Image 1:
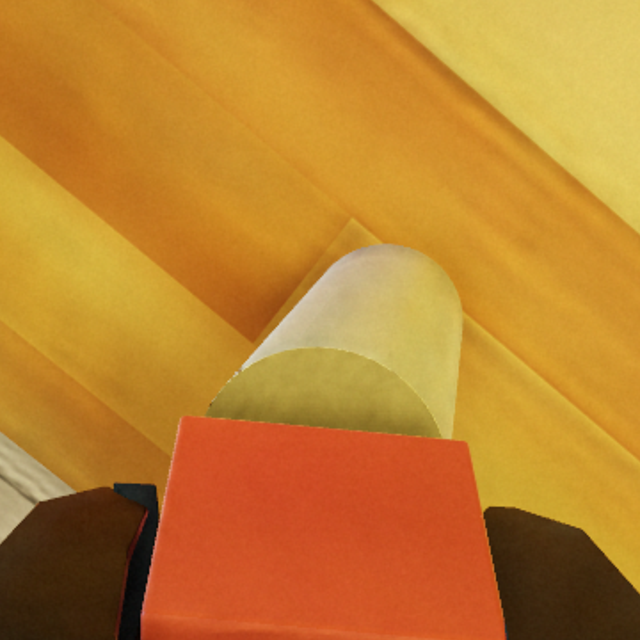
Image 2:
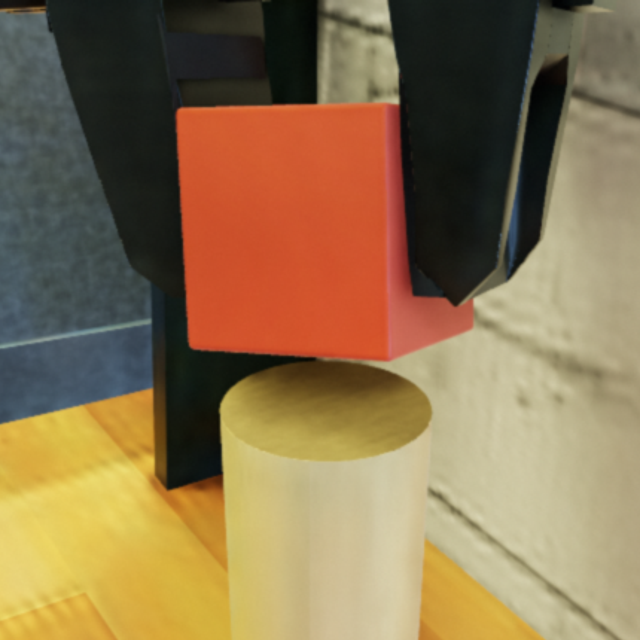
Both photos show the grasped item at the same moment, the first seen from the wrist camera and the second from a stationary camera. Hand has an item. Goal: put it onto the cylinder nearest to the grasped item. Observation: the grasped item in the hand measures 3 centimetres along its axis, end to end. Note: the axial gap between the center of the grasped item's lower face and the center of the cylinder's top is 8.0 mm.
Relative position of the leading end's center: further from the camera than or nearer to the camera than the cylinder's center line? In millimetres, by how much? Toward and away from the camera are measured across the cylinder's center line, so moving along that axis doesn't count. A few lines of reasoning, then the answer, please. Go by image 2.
Image 2: leading end at (339, 339), cylinder at (327, 406)
Image 1: leading end at (309, 541), cylinder at (318, 473)
Let g be the gap along the axis, d the offset away from image 2's camera, and s the offset to the right in image 2
s ≈ 1.5 mm
In image 2 it looks 9.3 mm out along the axis: 0.88 g + 0.48 d = 9.3
In image 1 it looks 2.1 mm across the axis (right is positive): 0.67 d - 0.74 s = 2.1
Solving: g = 8.0 mm, d = 4.8 mm
Answer: Further, 4.8 mm

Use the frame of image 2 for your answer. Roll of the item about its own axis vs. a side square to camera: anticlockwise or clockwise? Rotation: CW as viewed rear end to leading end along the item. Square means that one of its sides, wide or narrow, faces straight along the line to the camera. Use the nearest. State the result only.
Clockwise

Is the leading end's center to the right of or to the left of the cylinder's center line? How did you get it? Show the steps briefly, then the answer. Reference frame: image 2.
Leading end at (339, 339), cylinder at (327, 406)
Gap along the axis ≈ 8.0 mm
Pushed straight on, it lands at (339, 390)
Its miss has a component of 11.1 px to the right
Scale that way ≈ 7.17 px/mm
Offset = 11.1 / 7.17 = 1.5 mm
Answer: Right

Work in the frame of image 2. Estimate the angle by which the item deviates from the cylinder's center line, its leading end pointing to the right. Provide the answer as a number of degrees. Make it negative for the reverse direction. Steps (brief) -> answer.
Leading end at (339, 339)
30 mm back along its center line: (332, 115)
If it were straight, that would be at (342, 121)
The difference has a component of 10.0 px to the left
At about 7.85 px/mm, that's 10.0 / 7.85 = 1.3 mm
Its rear end leans asin(1.3 / 30) = 2° that way, so its leading end points to the right
Answer: 2

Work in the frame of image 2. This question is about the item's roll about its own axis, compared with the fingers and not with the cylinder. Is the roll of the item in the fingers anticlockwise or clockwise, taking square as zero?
Clockwise

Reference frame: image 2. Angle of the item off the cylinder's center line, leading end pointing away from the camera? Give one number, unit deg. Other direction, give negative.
-16

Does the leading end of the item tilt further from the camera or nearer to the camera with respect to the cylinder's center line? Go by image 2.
Nearer
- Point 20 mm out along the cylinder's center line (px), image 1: (288, 539)
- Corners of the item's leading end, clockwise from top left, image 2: (187, 350), (300, 321), (474, 330), (390, 363)
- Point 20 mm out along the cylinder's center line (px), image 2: (328, 271)
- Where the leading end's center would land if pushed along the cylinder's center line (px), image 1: (319, 515)

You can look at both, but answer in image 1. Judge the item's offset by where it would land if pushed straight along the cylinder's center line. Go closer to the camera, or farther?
Closer.

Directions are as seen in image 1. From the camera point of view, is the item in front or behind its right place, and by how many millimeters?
Behind, 4.6 mm
